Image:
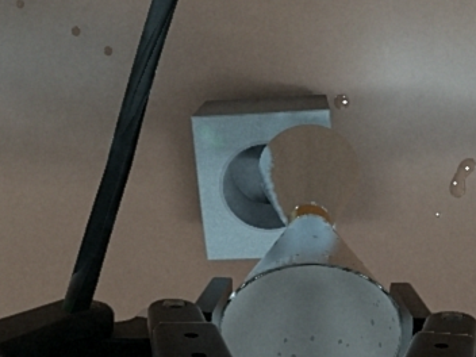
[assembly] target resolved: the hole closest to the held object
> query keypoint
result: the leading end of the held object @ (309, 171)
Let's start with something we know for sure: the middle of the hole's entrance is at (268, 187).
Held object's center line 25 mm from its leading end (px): (309, 195)
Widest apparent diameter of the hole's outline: 91 px
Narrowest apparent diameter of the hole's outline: 85 px
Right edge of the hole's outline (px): (313, 191)
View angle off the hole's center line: 20°
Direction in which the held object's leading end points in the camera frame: [0.00, -0.20, 0.98]
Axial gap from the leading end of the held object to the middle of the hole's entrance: 28.1 mm
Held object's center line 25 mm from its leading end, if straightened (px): (310, 191)
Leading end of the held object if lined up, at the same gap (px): (264, 208)
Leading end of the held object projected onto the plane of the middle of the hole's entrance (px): (308, 154)
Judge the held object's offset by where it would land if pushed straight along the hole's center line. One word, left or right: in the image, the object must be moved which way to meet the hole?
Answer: left
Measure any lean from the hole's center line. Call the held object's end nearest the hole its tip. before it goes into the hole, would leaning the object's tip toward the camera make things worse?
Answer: yes
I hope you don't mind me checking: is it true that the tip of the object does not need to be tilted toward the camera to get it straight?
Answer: Yes
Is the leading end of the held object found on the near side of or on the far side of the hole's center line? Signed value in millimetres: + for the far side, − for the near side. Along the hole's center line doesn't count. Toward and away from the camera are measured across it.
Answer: -18.8
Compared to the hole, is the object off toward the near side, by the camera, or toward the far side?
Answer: Toward the near side, 18.8 mm.
